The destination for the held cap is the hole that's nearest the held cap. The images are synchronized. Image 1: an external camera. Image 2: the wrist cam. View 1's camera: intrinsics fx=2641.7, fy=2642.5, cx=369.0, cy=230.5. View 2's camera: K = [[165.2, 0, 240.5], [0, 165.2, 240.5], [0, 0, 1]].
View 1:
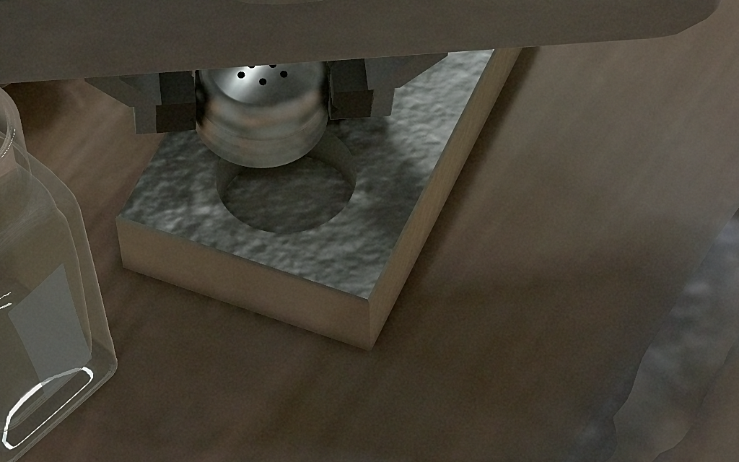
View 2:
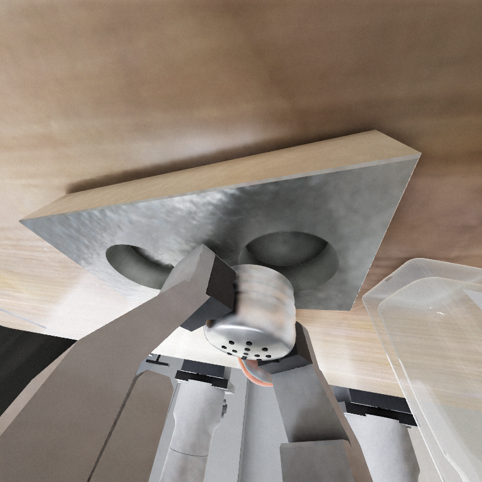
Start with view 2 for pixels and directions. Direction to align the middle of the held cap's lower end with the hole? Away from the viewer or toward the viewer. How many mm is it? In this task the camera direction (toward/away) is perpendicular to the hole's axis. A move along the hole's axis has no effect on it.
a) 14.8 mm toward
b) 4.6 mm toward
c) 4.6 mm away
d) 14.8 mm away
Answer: a

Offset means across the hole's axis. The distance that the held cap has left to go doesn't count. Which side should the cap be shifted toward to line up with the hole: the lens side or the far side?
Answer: the lens side

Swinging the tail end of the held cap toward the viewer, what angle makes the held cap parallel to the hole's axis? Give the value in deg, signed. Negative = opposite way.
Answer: -5

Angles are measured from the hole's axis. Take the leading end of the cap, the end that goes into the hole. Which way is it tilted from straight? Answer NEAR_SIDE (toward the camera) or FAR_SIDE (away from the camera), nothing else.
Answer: FAR_SIDE
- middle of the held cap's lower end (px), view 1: [260, 111]
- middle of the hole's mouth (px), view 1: [286, 176]
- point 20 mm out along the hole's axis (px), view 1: [282, 123]
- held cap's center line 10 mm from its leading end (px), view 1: [260, 87]
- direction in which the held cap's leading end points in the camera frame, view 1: [-0.05, 0.54, 0.84]
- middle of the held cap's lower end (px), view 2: [252, 291]
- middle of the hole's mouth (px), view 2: [285, 267]
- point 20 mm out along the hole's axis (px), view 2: [288, 328]
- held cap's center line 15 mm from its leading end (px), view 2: [248, 329]
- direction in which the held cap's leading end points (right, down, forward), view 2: [0.14, -0.63, 0.77]
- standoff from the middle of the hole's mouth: 2.2 mm
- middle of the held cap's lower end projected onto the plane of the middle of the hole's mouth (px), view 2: [252, 286]
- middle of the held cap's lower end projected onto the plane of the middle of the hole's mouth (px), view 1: [260, 117]

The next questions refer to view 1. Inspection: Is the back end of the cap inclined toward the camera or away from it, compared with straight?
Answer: The back end is inclined 3° toward the camera.

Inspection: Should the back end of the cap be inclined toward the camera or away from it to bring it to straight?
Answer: The back end should be inclined 3° away from the camera.
